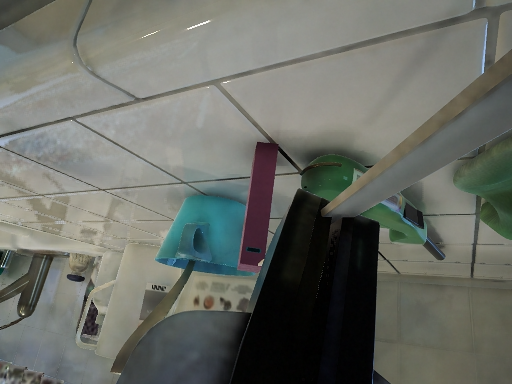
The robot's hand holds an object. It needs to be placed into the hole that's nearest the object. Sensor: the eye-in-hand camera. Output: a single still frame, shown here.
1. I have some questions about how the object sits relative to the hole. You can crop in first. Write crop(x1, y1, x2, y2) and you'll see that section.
crop(220, 220, 320, 320)
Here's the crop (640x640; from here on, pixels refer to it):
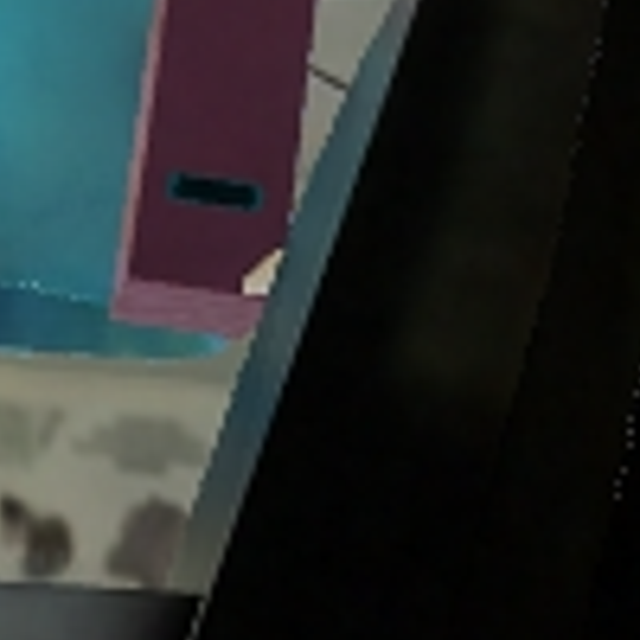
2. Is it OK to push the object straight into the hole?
No. Tilt the object's tail end 3° toward the top of the picture, pivoting on its leading end. Twist it 12° clockwise, as seen from its tail end. Shift the object 5 mm left and 9 mm toward the top of the picture. Then slide it straight in.
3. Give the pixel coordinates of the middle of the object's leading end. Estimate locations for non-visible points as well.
(280, 284)
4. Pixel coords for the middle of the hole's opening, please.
(215, 192)
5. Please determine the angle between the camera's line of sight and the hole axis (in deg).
10°
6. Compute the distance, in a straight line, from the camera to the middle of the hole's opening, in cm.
20.1 cm
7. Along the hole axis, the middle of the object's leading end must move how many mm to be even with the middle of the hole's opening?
Hard to tell from nearly end-on: roughly 0 to 13 mm. A look from the side would settle it.
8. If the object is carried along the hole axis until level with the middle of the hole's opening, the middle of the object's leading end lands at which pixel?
(270, 294)
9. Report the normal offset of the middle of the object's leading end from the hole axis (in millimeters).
10 mm
